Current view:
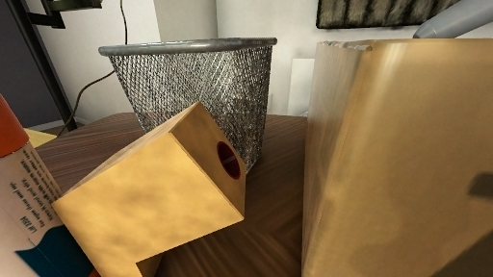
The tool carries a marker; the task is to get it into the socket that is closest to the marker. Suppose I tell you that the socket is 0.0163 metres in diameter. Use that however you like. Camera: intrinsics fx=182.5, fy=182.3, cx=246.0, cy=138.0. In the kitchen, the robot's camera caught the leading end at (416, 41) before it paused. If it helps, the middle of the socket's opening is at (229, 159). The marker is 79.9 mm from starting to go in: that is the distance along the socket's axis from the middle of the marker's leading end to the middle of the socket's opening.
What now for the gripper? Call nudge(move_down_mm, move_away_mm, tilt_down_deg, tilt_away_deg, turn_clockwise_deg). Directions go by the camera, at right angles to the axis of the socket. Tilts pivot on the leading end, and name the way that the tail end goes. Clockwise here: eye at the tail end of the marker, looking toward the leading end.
nudge(7.3, -0.9, -1, 10, 0)
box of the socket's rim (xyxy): [218, 143, 239, 177]
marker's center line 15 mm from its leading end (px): (475, 10)
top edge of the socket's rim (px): (220, 143)
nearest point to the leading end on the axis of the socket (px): (428, 59)
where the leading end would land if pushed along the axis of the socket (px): (222, 145)
